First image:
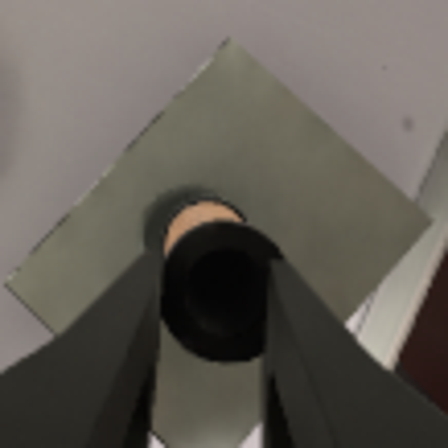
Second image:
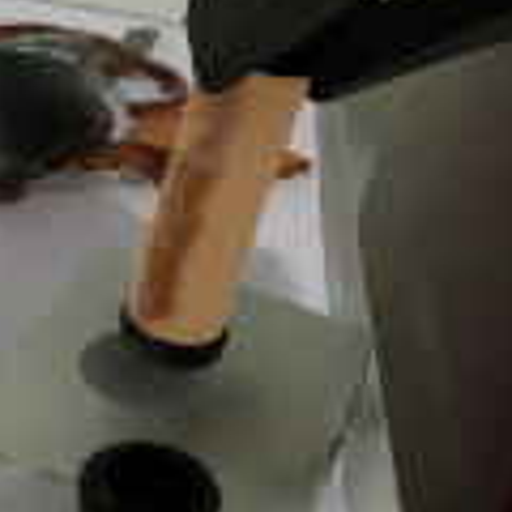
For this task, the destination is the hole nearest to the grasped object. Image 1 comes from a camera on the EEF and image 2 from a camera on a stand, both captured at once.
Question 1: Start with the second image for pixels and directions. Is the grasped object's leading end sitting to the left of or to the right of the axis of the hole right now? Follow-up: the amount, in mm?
2.9 mm right

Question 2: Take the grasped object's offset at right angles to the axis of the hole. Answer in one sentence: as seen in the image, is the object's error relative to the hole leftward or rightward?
Its error is rightward.

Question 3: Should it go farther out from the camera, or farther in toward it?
Farther in toward the camera, 2.1 mm.

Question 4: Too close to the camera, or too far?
Too far.

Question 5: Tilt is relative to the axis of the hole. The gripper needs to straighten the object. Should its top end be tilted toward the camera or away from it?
toward

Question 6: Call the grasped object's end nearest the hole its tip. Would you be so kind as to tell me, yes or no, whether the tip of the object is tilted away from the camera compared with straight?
No
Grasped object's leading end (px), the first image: (206, 242)
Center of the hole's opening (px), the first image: (189, 242)
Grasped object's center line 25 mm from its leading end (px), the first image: (209, 256)
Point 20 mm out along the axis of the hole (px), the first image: (186, 255)
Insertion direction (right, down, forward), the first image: [0.03, 0.16, 0.99]
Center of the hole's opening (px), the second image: (146, 369)
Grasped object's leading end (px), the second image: (169, 342)
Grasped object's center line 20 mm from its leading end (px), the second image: (196, 235)
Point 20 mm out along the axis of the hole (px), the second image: (168, 265)
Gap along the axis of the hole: 4.7 mm
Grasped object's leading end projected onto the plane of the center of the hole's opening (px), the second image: (164, 365)
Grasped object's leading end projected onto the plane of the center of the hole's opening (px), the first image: (207, 240)
